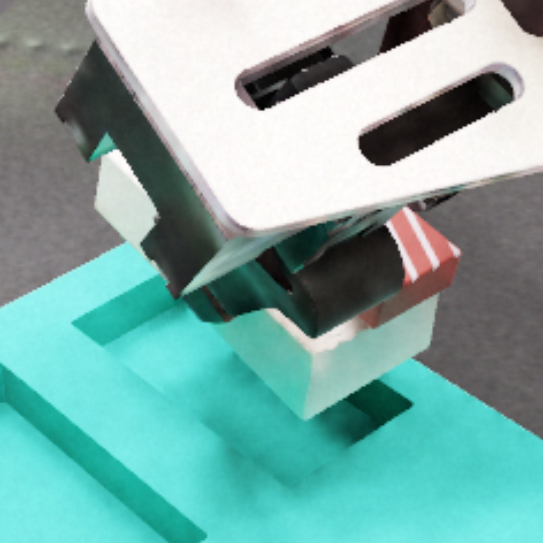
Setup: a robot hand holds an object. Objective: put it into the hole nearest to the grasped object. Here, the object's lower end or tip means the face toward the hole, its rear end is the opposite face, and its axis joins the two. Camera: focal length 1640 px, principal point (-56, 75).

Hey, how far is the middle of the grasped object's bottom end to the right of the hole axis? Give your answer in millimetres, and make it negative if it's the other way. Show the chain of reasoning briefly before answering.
Lower end at (253, 278), hole at (233, 361)
Gap along the axis ≈ 22.9 mm
Pushed straight in, it lands at (256, 360)
Its miss has a component of 23.3 px to the right
Scale that way ≈ 4.48 px/mm
Offset = 23.3 / 4.48 = 5.2 mm
Final answer: 5.2

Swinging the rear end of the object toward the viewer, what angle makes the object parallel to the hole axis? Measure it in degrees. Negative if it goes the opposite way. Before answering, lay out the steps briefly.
Lower end at (253, 278)
10 mm back along its center line: (259, 247)
If it were straight, that would be at (252, 241)
The difference has a component of 4.8 px toward the viewer
At about 2.73 px/mm, that's 4.8 / 2.73 = 1.8 mm
Its rear end leans asin(1.8 / 10) = 10° that way, so its lower end points away from the viewer
Final answer: -10

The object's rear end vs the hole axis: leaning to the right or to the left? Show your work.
Lower end at (253, 278)
10 mm back along its center line: (259, 247)
If it were straight, that would be at (252, 241)
The difference has a component of 7.0 px to the right
At about 4.71 px/mm, that's 7.0 / 4.71 = 1.5 mm
Its rear end leans asin(1.5 / 10) = 9° that way, so its lower end points to the left
Final answer: Right

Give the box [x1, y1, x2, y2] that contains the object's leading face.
[95, 175, 416, 415]

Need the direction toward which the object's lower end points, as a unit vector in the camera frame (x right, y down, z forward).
[0.00, 0.76, 0.65]
